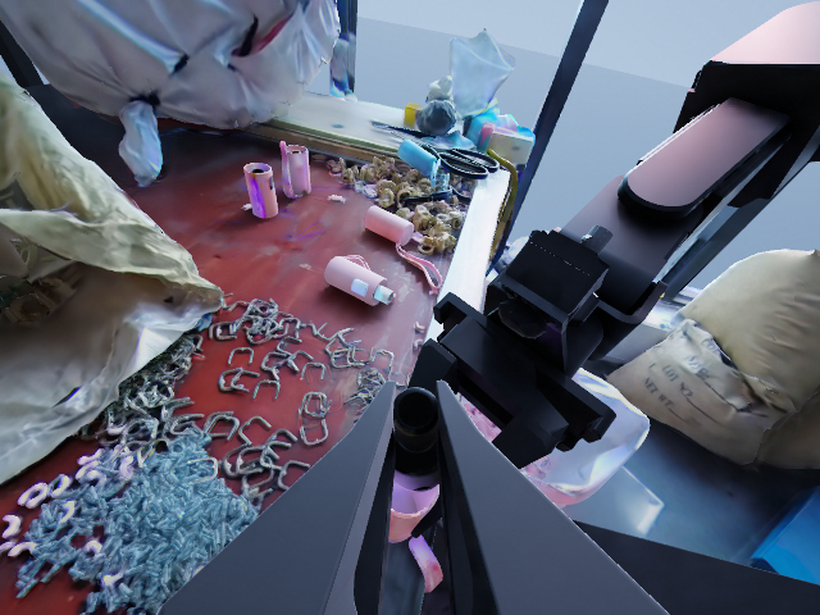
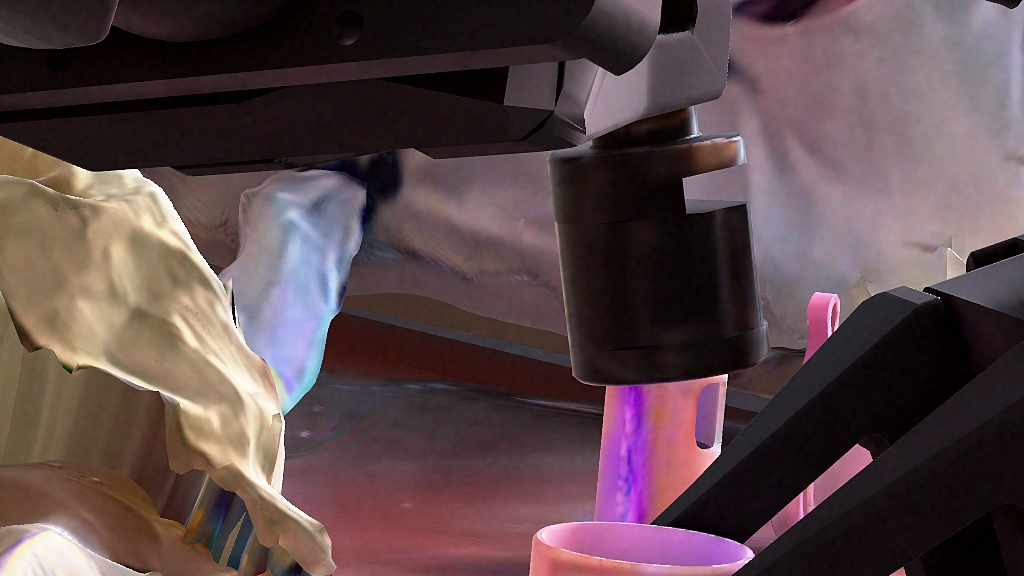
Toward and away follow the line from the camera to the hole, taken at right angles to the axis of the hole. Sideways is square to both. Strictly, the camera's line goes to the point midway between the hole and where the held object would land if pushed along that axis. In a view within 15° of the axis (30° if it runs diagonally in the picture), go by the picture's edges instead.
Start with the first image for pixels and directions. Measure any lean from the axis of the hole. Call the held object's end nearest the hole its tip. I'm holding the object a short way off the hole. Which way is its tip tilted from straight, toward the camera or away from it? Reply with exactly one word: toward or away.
away

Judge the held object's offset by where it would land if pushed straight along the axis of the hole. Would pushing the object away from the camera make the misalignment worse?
Yes

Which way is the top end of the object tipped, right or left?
It's tipped left.

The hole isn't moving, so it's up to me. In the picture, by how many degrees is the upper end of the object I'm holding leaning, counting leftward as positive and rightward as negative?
6°
